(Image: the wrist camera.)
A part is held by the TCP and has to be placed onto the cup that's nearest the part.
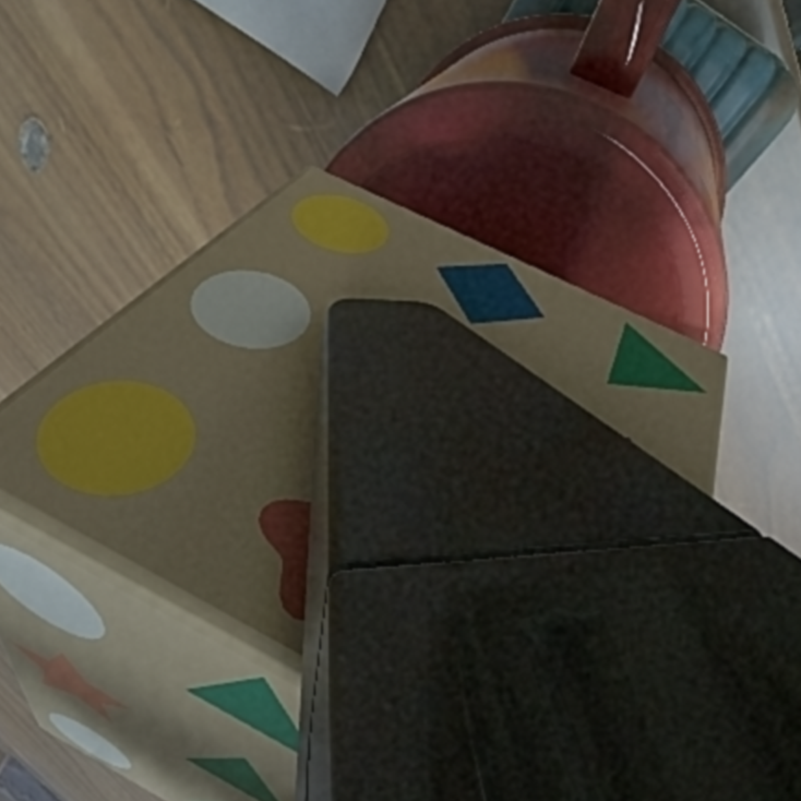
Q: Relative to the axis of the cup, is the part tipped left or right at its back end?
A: left
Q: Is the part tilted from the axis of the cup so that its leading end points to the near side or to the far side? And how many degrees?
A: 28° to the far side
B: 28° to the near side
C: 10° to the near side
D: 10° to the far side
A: C
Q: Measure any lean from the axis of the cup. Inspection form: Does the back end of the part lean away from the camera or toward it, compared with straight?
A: The back end leans 10° away from the camera.
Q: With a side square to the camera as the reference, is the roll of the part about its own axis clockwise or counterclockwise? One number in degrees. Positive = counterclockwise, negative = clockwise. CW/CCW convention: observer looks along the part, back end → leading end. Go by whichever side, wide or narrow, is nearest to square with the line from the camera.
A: 4
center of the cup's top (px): [488, 322]
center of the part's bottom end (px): [448, 406]
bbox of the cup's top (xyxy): [290, 84, 724, 494]
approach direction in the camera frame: [0.29, -0.52, 0.80]
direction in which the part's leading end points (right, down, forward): [0.38, -0.61, 0.69]
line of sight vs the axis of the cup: 27°
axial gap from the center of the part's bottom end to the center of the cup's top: 29 mm
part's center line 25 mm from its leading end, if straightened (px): [397, 512]
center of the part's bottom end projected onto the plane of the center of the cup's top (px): [486, 323]
